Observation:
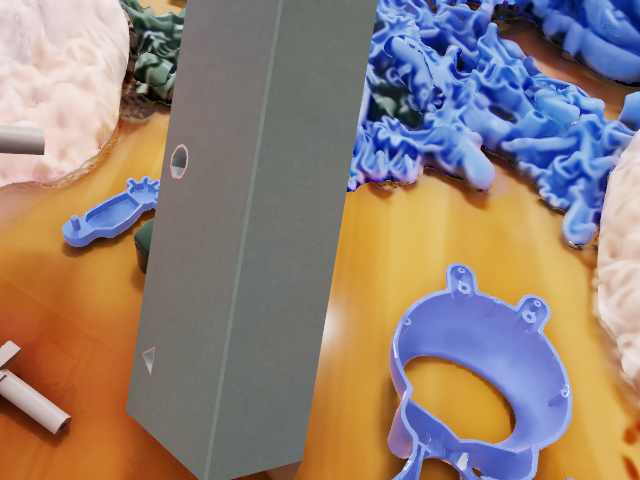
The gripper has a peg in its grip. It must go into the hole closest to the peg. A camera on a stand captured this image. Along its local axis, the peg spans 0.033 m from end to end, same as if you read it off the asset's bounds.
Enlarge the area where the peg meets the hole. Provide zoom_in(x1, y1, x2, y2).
zoom_in(0, 0, 270, 270)
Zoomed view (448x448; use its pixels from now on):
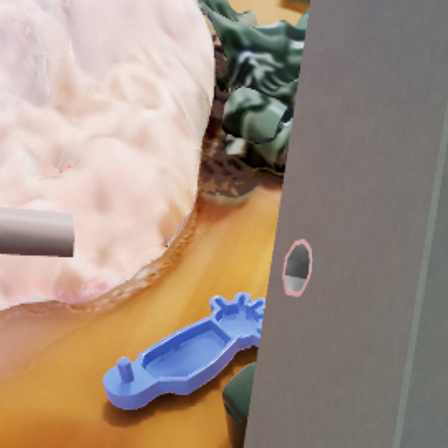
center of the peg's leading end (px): (72, 237)
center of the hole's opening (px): (297, 268)
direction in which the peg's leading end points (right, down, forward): [0.84, -0.02, 0.54]
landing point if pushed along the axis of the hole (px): (289, 280)
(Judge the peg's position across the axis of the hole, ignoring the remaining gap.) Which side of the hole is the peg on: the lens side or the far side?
the far side
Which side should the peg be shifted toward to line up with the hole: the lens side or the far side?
the lens side
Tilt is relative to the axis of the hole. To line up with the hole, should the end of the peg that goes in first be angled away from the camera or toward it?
away
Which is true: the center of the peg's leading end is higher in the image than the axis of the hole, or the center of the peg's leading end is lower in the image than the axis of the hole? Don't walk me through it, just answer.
lower
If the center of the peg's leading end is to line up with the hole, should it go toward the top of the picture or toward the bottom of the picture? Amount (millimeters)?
2.1 mm up
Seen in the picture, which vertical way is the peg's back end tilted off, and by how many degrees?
Down, 8°
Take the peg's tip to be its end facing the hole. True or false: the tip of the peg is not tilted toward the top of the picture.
False
